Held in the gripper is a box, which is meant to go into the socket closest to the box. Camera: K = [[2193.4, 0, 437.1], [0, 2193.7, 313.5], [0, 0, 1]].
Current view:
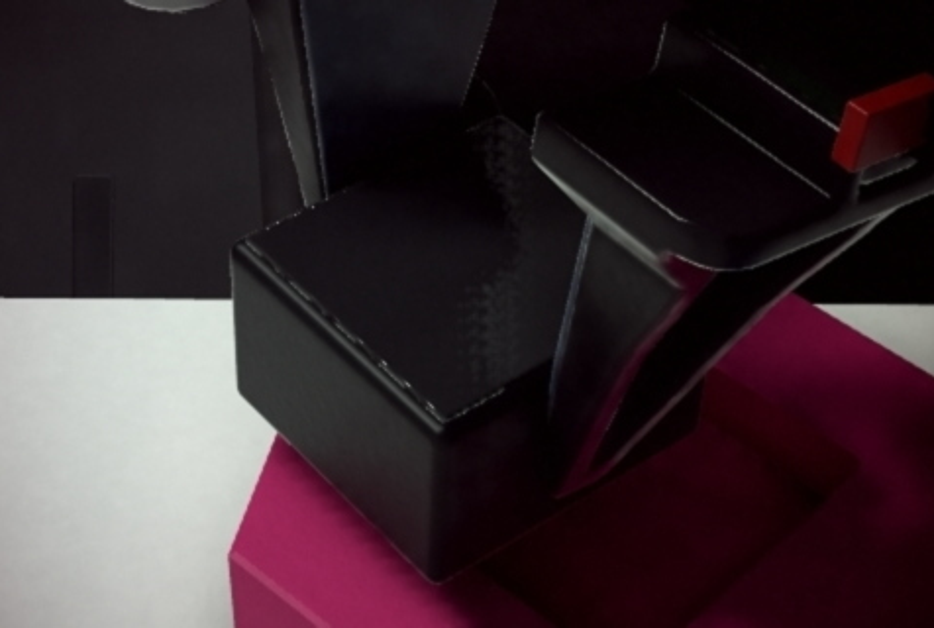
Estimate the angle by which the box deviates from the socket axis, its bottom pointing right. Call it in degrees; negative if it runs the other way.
-1
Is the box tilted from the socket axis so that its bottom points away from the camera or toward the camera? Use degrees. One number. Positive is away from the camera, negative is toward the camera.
-1
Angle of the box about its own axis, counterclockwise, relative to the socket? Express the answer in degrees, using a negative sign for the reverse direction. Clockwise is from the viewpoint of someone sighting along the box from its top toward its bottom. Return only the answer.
-8
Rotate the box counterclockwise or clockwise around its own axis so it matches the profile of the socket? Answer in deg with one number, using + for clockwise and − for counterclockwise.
-8
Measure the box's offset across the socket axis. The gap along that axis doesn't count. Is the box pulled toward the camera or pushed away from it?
pushed
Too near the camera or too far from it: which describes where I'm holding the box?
Too far from it.
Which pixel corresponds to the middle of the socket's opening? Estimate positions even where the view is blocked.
(610, 469)
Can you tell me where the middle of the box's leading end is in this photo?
(466, 413)
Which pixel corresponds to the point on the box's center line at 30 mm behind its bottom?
(474, 260)
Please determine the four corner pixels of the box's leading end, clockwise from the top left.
(232, 393), (493, 258), (702, 433), (435, 594)
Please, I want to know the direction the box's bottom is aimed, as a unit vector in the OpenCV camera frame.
[-0.03, 0.73, 0.68]
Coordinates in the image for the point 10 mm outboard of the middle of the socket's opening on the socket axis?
(614, 423)
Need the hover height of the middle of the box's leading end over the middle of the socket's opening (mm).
8.1 mm
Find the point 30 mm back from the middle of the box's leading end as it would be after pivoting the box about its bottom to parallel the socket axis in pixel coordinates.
(470, 262)
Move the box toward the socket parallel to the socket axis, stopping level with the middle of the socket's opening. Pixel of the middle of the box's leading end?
(465, 450)
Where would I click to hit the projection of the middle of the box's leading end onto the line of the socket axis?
(613, 432)
